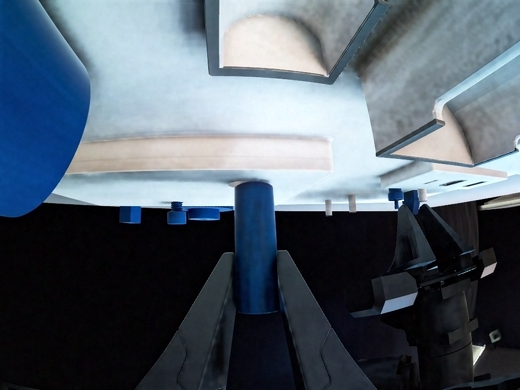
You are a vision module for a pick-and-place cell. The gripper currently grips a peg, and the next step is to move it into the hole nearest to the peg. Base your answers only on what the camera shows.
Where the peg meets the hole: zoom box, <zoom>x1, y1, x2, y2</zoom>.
<zoom>110, 120, 340, 350</zoom>
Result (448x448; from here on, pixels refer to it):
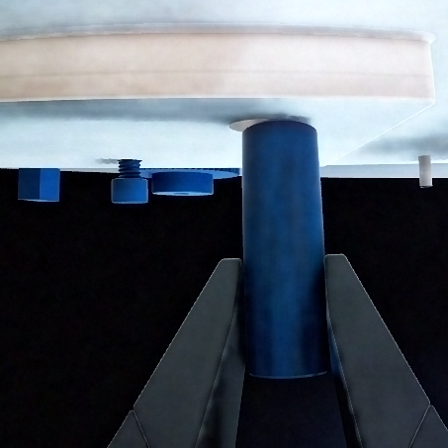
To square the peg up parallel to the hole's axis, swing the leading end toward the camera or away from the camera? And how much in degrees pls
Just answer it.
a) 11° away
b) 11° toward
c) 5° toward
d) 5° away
b
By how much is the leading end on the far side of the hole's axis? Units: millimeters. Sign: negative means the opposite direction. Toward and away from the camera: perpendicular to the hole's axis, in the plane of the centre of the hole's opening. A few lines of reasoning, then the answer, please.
Leading end at (279, 132), hole at (266, 127)
Gap along the axis ≈ 2.4 mm
Pushed straight in, it lands at (279, 122)
Its miss has a component of 4.7 px toward the camera
Scale that way ≈ 0.93 px/mm
Offset = 4.7 / 0.93 = 5.1 mm
=> -5.1
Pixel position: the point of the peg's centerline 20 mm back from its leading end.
(282, 225)
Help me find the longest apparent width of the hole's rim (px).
74
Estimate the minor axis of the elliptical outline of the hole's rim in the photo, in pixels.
15
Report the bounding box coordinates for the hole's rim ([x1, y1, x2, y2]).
[229, 119, 303, 134]
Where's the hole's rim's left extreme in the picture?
(229, 127)
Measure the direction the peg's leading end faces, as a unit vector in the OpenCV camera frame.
[-0.04, -0.94, 0.34]
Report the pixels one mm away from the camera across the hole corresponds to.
0.9
